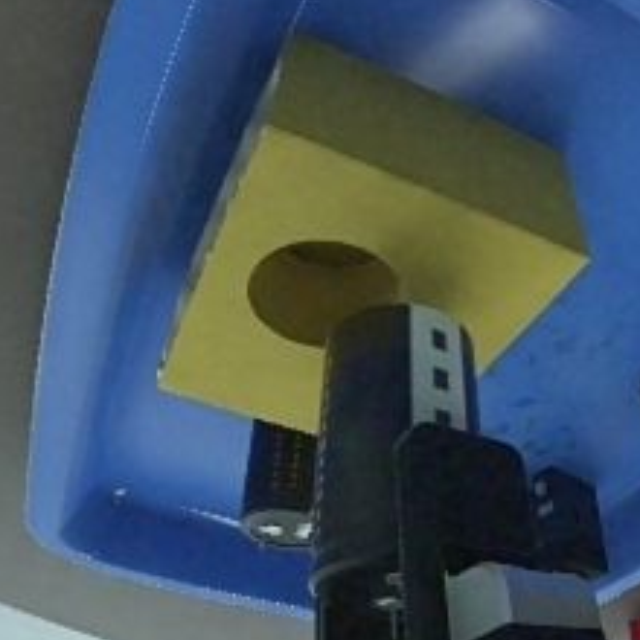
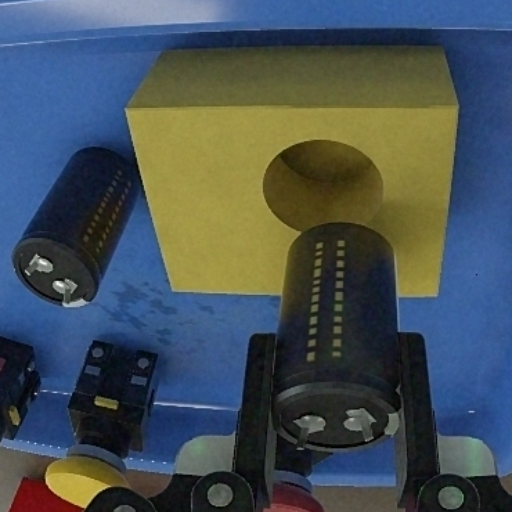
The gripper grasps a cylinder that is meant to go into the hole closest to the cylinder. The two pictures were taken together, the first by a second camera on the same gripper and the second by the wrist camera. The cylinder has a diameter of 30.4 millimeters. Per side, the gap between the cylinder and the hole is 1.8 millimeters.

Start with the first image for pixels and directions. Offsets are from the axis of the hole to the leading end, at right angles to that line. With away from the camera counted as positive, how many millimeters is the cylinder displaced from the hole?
0.9 mm

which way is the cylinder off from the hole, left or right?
right

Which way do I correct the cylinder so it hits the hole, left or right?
left
